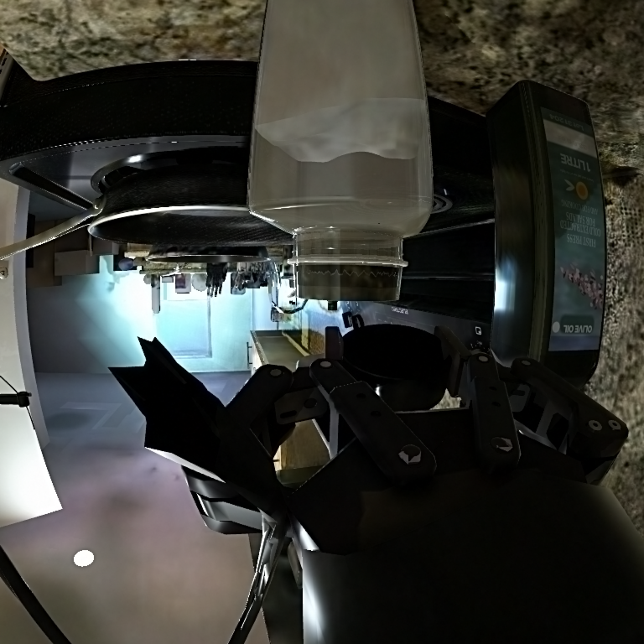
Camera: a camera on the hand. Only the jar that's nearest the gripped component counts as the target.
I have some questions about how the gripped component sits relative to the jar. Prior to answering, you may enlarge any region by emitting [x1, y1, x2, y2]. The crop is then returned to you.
[200, 240, 580, 620]
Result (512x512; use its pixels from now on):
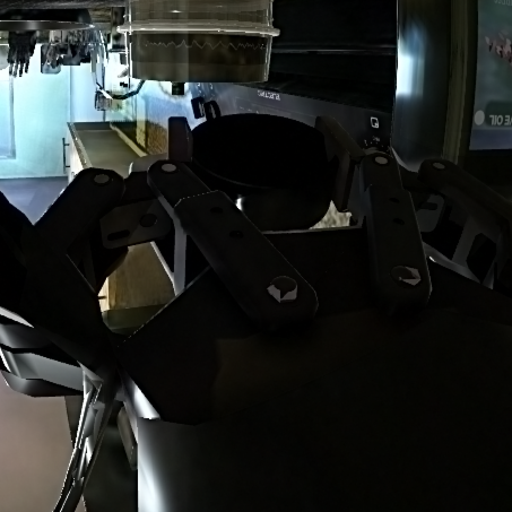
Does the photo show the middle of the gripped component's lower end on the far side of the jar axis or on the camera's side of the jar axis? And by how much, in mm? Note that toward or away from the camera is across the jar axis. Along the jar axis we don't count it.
Hard to tell from this view: probably between 13.0 mm to the camera's side and 3.0 mm to the far side. A closer look or another angle would help.
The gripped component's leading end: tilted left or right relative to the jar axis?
Right
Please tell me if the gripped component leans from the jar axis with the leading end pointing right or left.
Right
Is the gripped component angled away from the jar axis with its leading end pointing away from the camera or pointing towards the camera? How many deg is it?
16 degrees towards
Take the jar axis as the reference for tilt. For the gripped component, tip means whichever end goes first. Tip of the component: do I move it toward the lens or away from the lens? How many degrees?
Away from the lens, 16°
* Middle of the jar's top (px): (197, 77)
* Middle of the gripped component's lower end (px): (262, 145)
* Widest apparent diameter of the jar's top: 141 px
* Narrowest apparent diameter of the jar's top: 9 px
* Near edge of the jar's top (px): (190, 82)
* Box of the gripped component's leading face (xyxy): [184, 112, 340, 189]
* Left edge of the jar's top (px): (128, 76)
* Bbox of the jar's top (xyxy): [126, 73, 267, 83]
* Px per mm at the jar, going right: 2.9
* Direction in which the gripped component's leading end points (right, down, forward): [0.00, -0.91, -0.41]
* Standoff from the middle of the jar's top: 22.5 mm
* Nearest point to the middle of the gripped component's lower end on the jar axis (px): (195, 141)
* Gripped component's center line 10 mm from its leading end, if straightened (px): (261, 173)
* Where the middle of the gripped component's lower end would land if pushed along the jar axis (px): (265, 80)
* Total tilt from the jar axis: 16 degrees
